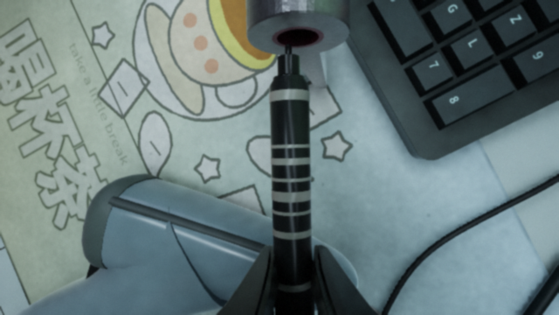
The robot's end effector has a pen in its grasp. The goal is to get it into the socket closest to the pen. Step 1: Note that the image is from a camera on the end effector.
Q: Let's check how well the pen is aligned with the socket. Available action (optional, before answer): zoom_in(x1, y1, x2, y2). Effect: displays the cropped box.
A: zoom_in(190, 0, 380, 190)
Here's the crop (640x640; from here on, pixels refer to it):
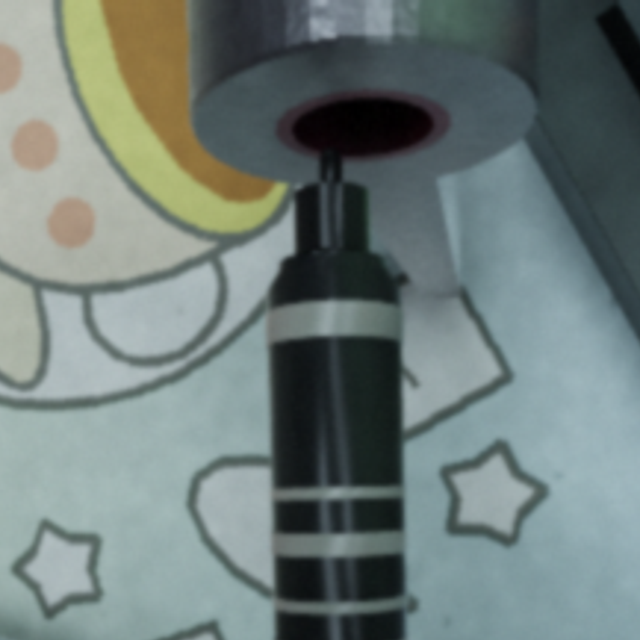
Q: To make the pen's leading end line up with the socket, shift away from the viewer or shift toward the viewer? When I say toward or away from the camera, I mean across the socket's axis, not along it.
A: Away
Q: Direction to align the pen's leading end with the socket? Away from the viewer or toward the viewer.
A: Away
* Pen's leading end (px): [330, 147]
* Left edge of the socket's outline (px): [291, 132]
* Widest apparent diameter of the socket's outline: 141 px
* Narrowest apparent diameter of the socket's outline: 58 px
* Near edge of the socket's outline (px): [363, 97]
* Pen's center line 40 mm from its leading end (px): [339, 582]
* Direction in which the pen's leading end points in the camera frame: [-0.02, -1.00, -0.04]
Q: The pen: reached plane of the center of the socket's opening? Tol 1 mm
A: No
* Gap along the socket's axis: 3 mm
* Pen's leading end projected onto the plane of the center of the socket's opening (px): [329, 117]
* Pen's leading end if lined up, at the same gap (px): [363, 159]
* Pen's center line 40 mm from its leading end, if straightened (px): [338, 583]
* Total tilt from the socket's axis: 1°
